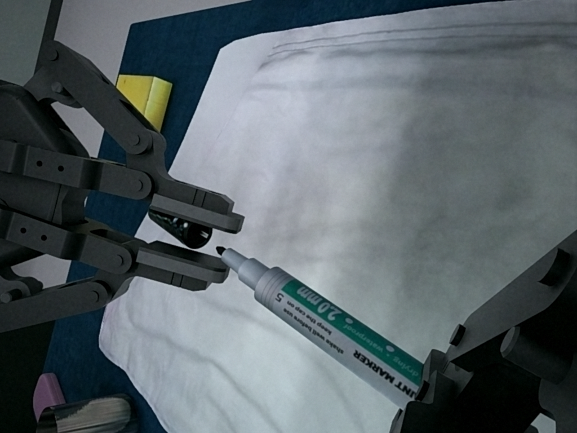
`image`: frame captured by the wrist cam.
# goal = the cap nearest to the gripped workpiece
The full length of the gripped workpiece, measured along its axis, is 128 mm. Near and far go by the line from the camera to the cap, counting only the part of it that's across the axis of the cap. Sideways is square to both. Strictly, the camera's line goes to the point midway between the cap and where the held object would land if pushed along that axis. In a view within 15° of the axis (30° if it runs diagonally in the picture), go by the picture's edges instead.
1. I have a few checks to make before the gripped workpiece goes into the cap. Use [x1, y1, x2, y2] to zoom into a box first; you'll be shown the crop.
[150, 190, 270, 310]
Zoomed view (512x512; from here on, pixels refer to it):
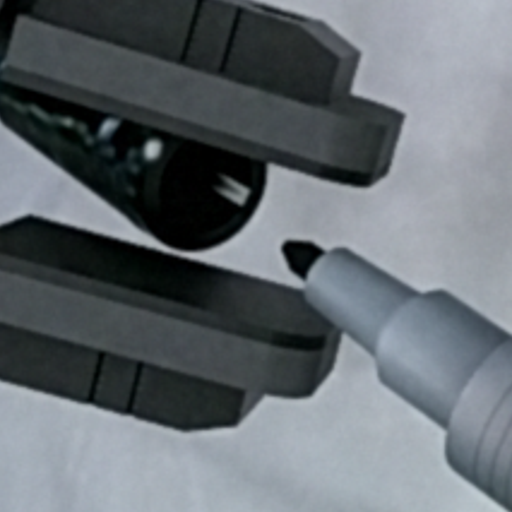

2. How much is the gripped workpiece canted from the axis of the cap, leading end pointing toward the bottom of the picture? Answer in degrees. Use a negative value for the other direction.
-5

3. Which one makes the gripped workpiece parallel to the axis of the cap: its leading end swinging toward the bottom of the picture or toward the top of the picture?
Down

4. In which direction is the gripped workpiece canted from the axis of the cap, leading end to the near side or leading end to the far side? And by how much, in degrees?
Near side, 16°

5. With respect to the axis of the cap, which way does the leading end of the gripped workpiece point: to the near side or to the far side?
Near side
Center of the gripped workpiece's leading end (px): [285, 245]
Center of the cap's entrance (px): [206, 183]
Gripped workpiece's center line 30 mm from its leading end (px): [493, 392]
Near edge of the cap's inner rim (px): [167, 161]
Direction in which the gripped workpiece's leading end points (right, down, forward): [-0.75, -0.44, 0.50]
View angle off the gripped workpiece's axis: 54°
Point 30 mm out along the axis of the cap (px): [359, 267]
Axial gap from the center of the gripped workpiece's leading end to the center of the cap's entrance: 0.0181 m
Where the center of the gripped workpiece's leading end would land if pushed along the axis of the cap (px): [197, 196]
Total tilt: 17°
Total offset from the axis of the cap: 0.0017 m
